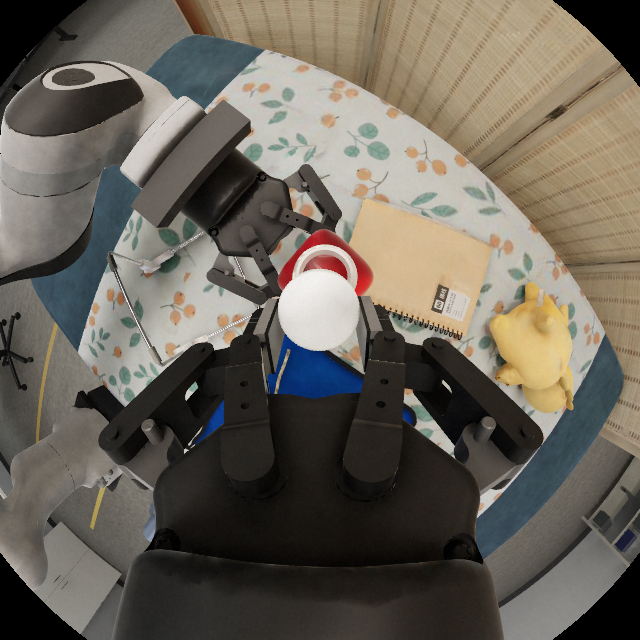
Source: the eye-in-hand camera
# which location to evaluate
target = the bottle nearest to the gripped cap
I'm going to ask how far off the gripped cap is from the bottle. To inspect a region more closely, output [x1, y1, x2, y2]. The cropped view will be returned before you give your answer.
[200, 170, 410, 380]
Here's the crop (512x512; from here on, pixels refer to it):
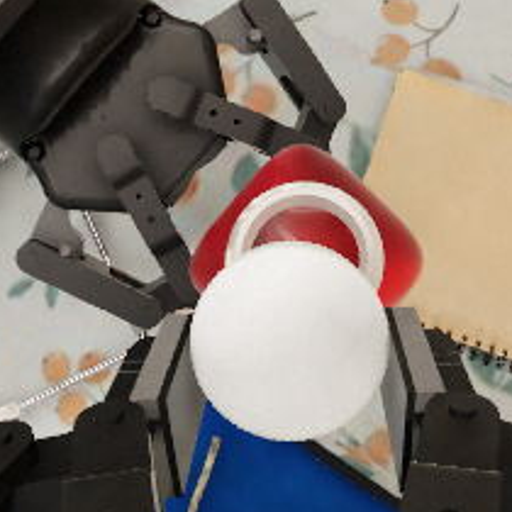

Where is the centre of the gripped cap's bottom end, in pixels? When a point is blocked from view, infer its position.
(291, 332)

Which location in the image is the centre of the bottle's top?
(304, 257)

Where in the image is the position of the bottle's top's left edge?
(232, 257)

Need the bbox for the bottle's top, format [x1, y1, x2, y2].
[232, 186, 375, 327]

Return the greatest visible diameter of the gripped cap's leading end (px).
183 px

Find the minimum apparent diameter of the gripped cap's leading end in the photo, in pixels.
179 px

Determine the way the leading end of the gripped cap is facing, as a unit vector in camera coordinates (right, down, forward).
[0.02, -0.22, 0.98]

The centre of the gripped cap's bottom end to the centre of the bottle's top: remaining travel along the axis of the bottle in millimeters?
Can't tell exactly from nearly end-on: probably 0 to 16 mm. A look from the side would settle it.

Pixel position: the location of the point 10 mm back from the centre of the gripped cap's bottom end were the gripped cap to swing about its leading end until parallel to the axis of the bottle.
(289, 335)

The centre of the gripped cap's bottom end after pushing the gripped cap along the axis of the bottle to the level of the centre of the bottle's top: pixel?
(292, 330)

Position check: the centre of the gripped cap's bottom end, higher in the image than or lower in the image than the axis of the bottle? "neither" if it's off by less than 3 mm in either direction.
lower

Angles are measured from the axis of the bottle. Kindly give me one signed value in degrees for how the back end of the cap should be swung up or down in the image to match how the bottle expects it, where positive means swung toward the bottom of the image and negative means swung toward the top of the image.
-6°

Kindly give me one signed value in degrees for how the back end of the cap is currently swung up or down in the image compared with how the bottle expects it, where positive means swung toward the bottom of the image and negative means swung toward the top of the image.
+6°
